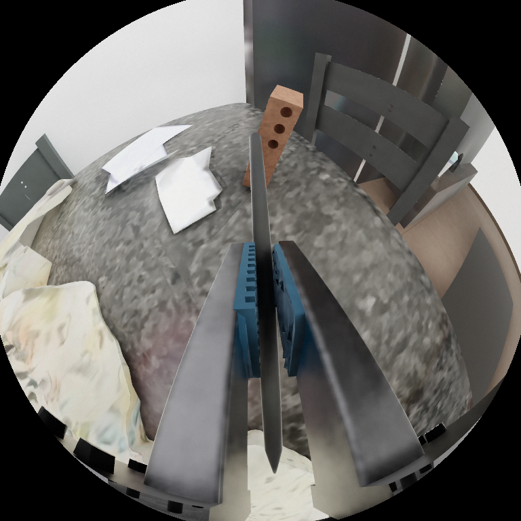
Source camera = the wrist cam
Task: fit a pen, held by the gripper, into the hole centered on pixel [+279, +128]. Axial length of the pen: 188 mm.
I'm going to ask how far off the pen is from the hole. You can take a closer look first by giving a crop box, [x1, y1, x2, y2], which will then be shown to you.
[200, 100, 300, 200]
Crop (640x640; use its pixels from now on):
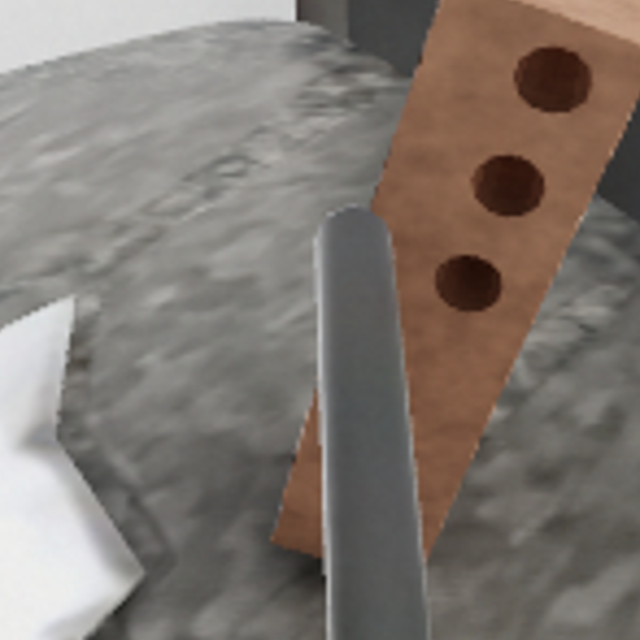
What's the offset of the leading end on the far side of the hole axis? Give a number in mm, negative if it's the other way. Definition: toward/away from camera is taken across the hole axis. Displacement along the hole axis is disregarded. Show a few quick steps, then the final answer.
Leading end at (352, 227), hole at (508, 186)
Gap along the axis ≈ 28.3 mm
Pushed straight in, it lands at (399, 131)
Its miss has a component of 18.1 px toward the camera
Scale that way ≈ 6.97 px/mm
Offset = 18.1 / 6.97 = 2.6 mm
=> -2.6
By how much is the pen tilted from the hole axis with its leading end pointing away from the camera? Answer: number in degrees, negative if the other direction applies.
-3
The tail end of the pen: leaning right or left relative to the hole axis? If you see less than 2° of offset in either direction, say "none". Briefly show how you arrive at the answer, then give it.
Leading end at (352, 227)
50 mm back along its center line: (376, 583)
If it were straight, that would be at (218, 528)
The difference has a component of 166.4 px right
At about 13.32 px/mm, that's 166.4 / 13.32 = 12.5 mm
Its tail end leans asin(12.5 / 50) = 14° that way, so its leading end points left
=> Right
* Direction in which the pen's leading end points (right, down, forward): [-0.05, -0.95, 0.31]
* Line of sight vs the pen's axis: 33°
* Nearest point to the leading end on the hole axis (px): (480, 290)
